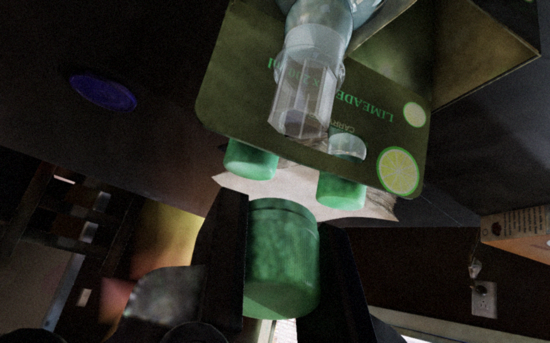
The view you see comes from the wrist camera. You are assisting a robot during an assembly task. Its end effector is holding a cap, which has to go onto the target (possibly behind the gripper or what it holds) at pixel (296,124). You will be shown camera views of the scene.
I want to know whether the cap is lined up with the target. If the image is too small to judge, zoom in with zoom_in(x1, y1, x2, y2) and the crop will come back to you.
zoom_in(140, 53, 430, 343)
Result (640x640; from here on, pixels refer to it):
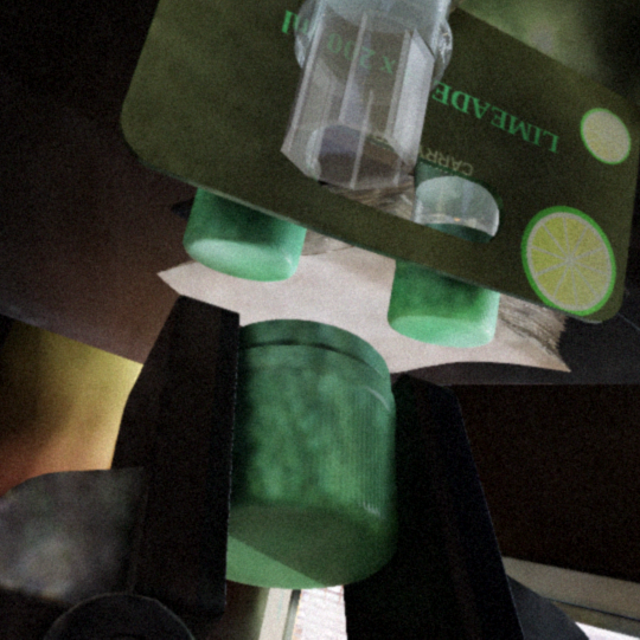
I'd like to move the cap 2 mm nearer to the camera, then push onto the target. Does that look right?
Not yet. That move goes the wrong way. Tilt the cap's back end 7° to the left and 24° further from the camera, pivoting on its leading end. Shift the cap 2 mm further from the camera. Then push it straight on.
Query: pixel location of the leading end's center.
[294, 378]
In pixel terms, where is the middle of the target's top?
[345, 157]
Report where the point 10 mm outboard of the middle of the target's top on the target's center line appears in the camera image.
[332, 217]
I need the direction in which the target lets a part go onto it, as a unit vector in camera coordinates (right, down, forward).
[0.21, -0.91, 0.35]
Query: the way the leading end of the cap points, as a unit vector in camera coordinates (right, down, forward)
[0.05, -0.72, 0.70]
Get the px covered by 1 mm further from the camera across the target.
3.3
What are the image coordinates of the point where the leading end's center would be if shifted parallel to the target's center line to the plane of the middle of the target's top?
[345, 150]
